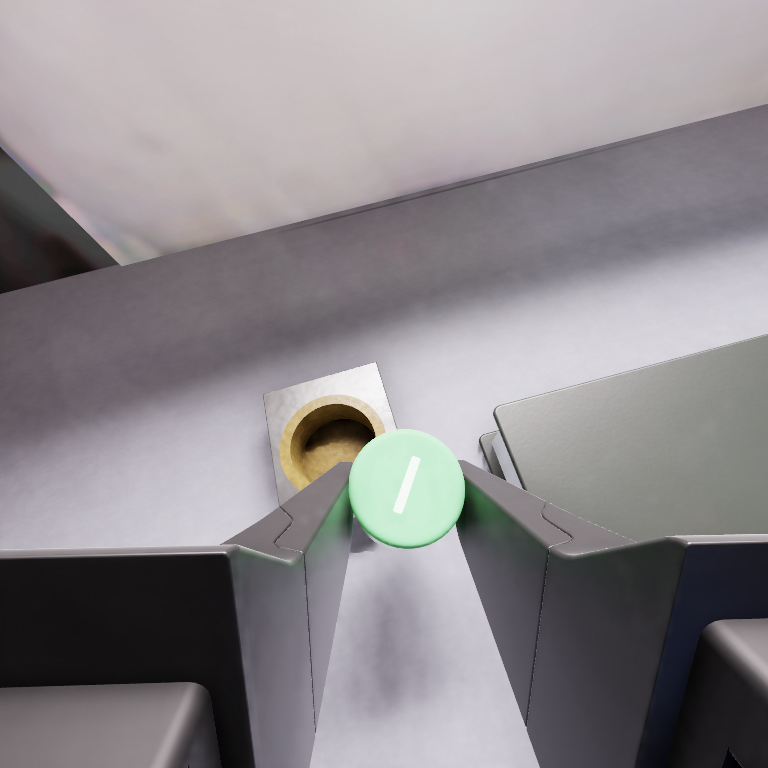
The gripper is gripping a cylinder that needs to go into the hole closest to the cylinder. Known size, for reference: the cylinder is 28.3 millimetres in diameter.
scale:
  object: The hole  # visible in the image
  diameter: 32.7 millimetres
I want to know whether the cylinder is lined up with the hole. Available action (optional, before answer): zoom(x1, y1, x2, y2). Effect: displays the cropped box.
zoom(200, 308, 660, 768)
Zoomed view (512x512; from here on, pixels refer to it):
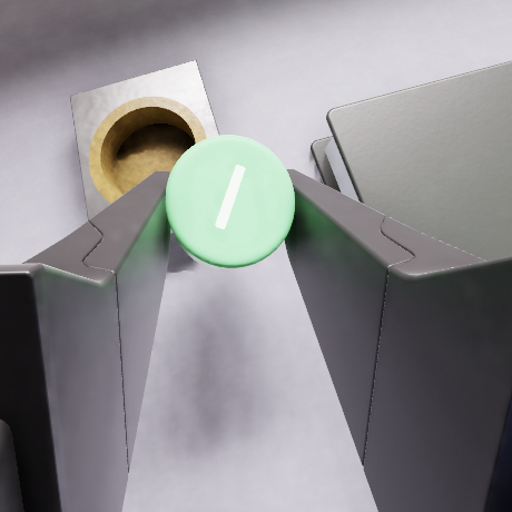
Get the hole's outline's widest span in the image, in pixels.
99
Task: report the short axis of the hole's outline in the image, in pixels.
90
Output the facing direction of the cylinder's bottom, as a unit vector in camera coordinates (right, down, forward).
[-0.02, 0.42, 0.91]
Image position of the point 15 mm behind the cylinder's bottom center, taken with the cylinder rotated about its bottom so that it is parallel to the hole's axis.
[220, 204]
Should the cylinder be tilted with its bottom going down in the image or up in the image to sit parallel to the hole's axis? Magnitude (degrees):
1 deg down
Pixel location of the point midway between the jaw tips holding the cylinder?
[218, 190]
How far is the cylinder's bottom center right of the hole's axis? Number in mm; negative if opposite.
25.5
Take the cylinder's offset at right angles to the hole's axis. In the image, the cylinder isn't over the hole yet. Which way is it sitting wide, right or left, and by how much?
Right, 25.5 mm
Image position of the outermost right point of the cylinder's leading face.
[274, 213]
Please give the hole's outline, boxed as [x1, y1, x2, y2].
[100, 106, 196, 200]
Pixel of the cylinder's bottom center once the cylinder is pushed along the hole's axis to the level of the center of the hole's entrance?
[224, 221]
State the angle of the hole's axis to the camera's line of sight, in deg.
21
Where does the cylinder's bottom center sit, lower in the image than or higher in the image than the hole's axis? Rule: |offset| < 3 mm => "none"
Lower
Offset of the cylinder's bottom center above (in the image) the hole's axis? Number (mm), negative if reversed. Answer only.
-23.1
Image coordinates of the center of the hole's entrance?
[147, 151]
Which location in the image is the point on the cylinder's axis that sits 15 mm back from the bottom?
[226, 205]
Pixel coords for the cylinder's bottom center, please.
[223, 213]
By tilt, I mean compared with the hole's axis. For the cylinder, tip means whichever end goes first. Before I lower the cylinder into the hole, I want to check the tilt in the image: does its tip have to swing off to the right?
Yes
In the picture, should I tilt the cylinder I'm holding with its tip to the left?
No
